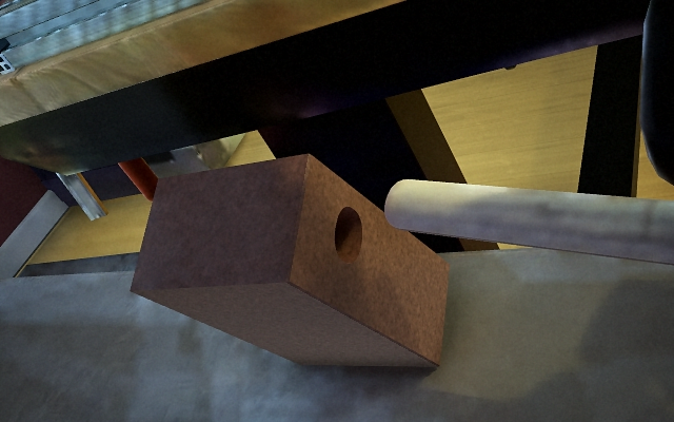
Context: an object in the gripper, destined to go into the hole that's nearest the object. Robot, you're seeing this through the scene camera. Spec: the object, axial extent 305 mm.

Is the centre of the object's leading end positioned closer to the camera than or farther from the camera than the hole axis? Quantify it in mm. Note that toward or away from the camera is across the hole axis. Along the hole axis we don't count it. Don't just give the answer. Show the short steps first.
Leading end at (390, 203), hole at (348, 235)
Gap along the axis ≈ 11.1 mm
Pushed straight in, it lands at (347, 208)
Its miss has a component of 1.9 px farther from the camera
Scale that way ≈ 2.38 px/mm
Offset = 1.9 / 2.38 = 0.8 mm
=> Farther, 0.8 mm
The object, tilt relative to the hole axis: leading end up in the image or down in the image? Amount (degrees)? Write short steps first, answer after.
Leading end at (390, 203)
50 mm back along its center line: (620, 227)
If it were straight, that would be at (625, 176)
The difference has a component of 50.2 px down in the image
At about 5.48 px/mm, that's 50.2 / 5.48 = 9.2 mm
Its tail end leans asin(9.2 / 50) = 11° that way, so its leading end points up in the image
=> Up, 11°
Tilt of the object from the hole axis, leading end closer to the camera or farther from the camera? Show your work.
If it were straight, the object would be seen about 60° from end-on
It's seen about 57° from end-on
Its tail end leans 60 - 57 = 3° closer to the camera, so its leading end points farther from the camera
=> Farther
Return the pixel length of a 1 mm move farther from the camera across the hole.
2.4
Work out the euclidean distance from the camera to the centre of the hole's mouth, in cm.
17.9 cm
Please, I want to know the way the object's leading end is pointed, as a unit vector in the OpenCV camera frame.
[-0.80, -0.09, 0.60]
